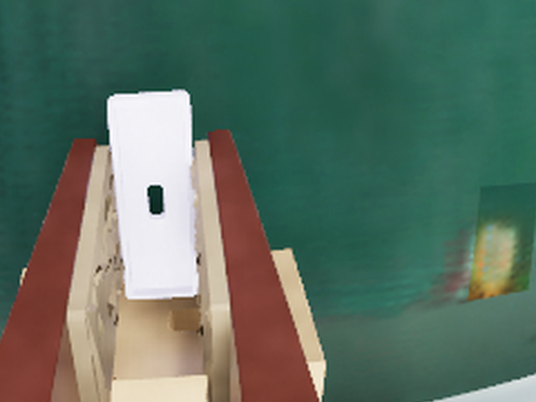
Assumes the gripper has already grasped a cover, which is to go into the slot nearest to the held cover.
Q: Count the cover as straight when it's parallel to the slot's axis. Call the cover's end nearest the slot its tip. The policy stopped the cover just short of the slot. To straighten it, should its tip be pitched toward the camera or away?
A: Its tip should be pitched away from the camera.
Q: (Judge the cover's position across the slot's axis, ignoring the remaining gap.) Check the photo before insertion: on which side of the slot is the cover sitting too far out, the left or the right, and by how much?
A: The left, 8 mm
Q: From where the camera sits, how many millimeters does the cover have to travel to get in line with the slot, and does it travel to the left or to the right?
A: 8 mm, to the right
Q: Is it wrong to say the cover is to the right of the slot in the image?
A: Yes
